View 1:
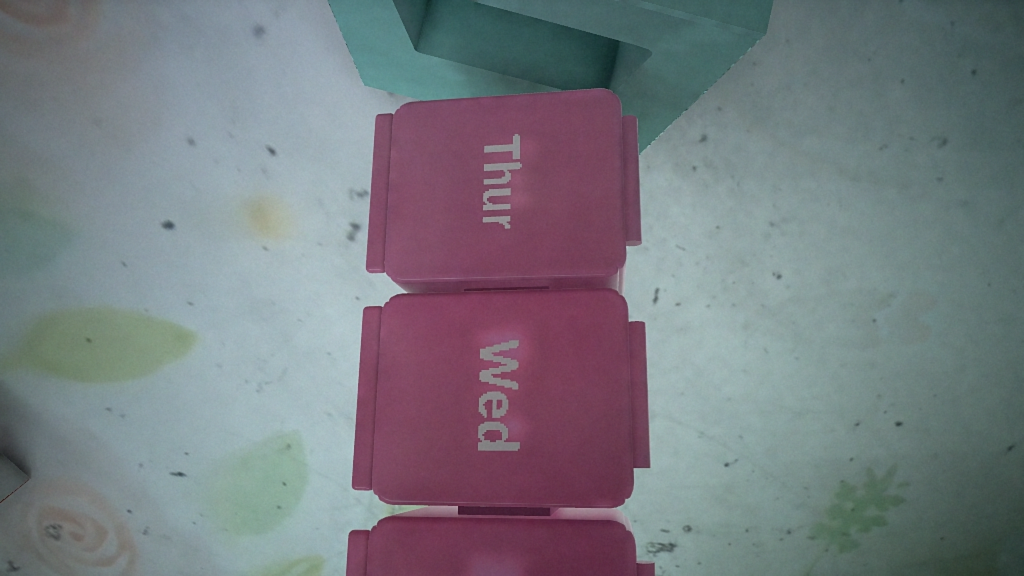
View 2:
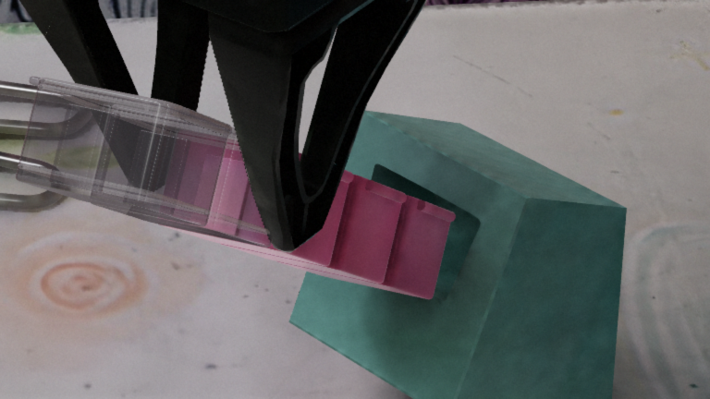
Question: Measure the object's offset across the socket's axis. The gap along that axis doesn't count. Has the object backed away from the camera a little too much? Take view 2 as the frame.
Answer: No
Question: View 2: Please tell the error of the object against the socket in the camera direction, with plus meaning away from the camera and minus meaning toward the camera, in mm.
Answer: -1.9 mm
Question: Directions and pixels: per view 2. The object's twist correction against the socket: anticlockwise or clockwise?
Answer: The twist correction is clockwise.
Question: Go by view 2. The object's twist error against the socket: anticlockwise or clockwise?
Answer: The twist error is anticlockwise.
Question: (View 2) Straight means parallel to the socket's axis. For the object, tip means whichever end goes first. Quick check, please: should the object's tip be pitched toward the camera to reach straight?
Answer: Yes
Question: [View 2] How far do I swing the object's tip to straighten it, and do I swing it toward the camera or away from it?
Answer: 15°, toward the camera
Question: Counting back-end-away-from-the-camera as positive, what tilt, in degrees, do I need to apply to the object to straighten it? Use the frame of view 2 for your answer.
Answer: 15 degrees
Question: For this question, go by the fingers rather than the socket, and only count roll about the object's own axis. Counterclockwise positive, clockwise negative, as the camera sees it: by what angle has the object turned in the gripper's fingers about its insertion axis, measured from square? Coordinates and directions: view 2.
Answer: 9°
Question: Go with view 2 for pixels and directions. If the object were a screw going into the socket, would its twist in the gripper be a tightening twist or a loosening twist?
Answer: It would be a loosening twist of 9 degrees.
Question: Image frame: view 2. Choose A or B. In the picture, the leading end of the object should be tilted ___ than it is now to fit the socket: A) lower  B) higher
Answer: B
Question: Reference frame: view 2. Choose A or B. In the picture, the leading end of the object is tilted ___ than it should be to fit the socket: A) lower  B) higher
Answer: A
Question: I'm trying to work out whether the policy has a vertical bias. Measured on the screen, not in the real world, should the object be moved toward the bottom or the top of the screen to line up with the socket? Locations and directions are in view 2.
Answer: Top
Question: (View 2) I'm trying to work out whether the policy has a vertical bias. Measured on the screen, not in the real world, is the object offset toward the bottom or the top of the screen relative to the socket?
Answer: Bottom
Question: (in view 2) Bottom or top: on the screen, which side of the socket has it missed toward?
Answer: bottom
